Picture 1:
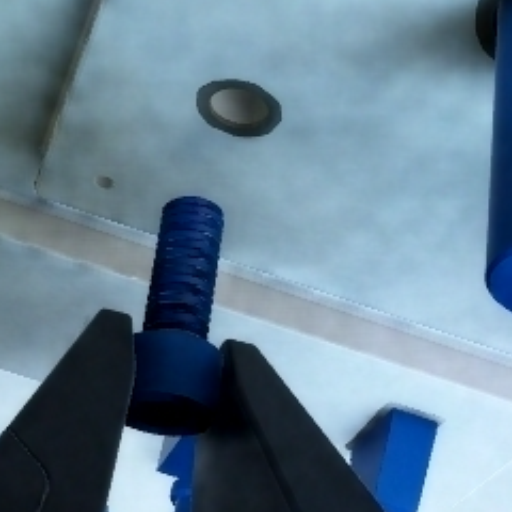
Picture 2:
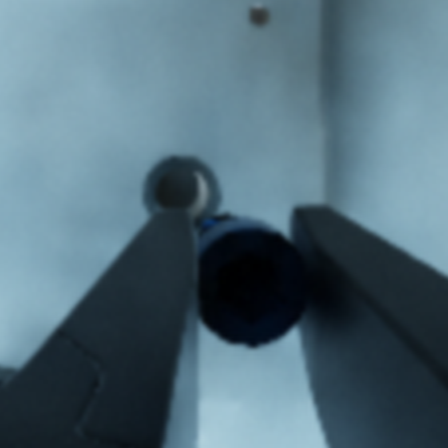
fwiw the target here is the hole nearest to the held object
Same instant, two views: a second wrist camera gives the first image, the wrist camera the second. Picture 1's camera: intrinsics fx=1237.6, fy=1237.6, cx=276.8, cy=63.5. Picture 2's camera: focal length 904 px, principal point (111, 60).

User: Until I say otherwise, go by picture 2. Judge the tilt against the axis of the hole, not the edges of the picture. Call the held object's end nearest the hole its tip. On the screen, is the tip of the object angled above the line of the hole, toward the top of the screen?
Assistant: No
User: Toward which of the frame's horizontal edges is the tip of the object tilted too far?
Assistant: Toward the bottom edge
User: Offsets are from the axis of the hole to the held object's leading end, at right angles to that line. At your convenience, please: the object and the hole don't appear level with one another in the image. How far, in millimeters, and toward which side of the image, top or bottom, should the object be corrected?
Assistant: Toward the top, 3.4 mm
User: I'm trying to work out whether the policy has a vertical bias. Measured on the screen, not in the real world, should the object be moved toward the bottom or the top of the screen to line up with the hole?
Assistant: Top
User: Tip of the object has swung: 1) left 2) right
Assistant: 2
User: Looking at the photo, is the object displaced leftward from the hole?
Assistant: No
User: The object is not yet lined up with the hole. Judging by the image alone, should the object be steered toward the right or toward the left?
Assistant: Toward the left
